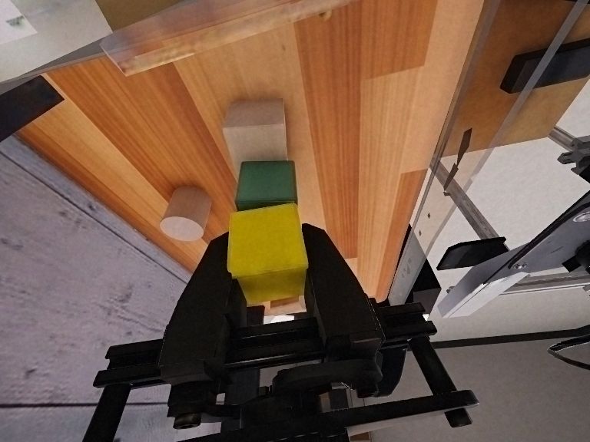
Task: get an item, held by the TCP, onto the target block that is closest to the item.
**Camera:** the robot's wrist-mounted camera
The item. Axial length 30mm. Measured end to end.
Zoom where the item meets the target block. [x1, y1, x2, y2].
[200, 180, 330, 310]
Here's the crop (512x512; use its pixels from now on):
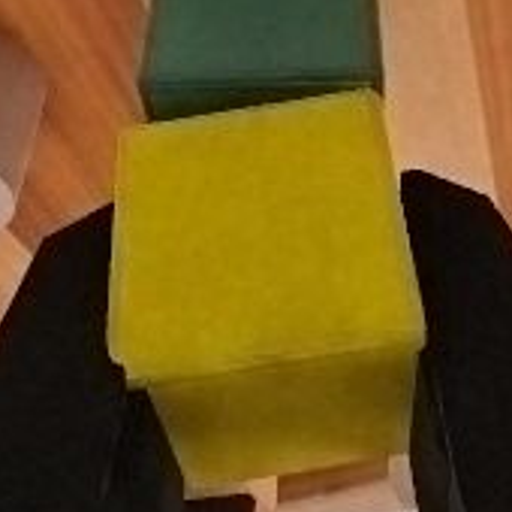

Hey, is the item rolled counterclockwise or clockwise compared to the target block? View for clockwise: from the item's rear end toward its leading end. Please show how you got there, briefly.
Across its leading end, its midline runs from [151, 200] to [387, 161]
Matched to the target block, that would run from [149, 193] to [387, 168]
So it's rolled about 5° counterclockwise
Final answer: Counterclockwise

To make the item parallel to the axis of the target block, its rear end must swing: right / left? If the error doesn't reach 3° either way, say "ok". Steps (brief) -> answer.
Leading end at [269, 181]
30 mm back along its center line: [289, 419]
If it were straight, that would be at [260, 421]
The difference has a component of 28.2 px right
At about 10.21 px/mm, that's 28.2 / 10.21 = 2.8 mm
Its rear end leans asin(2.8 / 30) = 5° that way, so its leading end points left
Final answer: Left

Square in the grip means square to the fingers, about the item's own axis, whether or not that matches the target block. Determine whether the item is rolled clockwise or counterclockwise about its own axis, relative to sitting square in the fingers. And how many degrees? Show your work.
Across its leading end, its midline runs from [151, 200] to [387, 161]
Square in the fingers, that would run from [149, 193] to [387, 169]
So it's rolled about 6° counterclockwise
Final answer: Counterclockwise, 6°

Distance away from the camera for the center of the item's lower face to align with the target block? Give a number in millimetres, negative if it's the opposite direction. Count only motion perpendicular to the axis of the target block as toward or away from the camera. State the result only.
+0.3

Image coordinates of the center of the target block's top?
[269, 162]

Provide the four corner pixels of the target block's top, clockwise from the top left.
[131, 83], [386, 76], [381, 225], [174, 232]

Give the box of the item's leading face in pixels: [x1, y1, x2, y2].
[115, 81, 394, 262]

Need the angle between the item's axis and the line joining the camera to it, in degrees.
51°

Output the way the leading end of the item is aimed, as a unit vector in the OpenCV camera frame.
[-0.14, -0.76, 0.63]

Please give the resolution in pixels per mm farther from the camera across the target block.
5.2

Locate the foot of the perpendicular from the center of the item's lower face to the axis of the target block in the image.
[269, 182]

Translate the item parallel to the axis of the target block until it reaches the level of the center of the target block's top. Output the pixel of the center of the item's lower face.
[270, 160]
